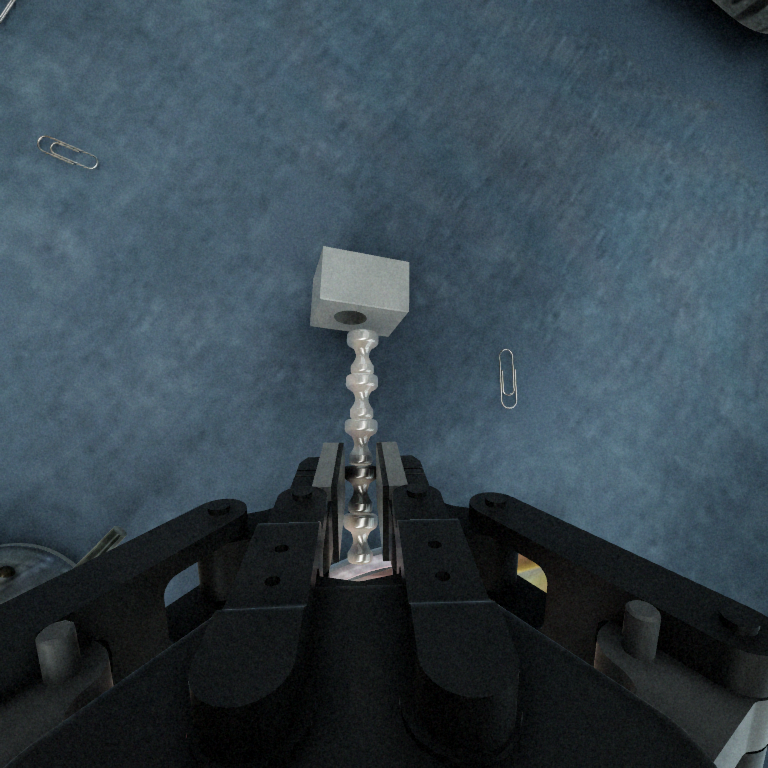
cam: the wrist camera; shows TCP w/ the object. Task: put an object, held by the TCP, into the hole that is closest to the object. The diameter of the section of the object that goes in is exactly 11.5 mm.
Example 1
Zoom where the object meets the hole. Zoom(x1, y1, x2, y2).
zoom(260, 270, 440, 450)
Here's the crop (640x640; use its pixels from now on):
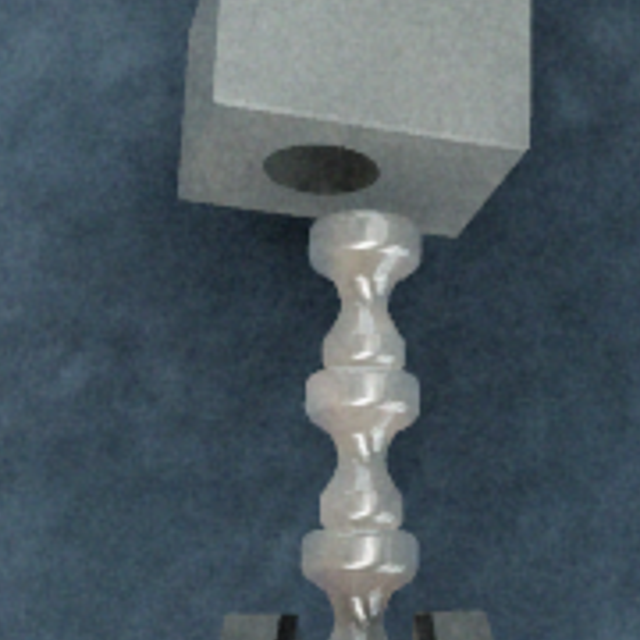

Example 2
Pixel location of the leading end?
(365, 225)

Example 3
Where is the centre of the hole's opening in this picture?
(321, 170)

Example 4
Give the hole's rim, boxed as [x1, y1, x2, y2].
[262, 144, 379, 194]

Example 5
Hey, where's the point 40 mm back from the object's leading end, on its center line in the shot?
(360, 613)

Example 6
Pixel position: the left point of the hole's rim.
(262, 167)

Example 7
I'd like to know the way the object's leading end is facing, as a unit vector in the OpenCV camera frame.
[0.00, -0.98, 0.20]

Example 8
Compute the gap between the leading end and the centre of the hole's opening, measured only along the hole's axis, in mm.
6 mm

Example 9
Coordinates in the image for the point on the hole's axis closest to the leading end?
(318, 226)

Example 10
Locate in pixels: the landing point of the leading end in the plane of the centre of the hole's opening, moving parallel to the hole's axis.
(367, 169)

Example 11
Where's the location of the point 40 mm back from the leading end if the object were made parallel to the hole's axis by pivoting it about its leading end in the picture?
(351, 609)

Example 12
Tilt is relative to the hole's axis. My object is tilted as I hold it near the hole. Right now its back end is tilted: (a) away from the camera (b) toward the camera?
a

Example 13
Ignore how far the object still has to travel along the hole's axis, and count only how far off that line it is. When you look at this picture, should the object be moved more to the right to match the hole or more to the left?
left

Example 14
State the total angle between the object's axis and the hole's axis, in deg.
5 deg
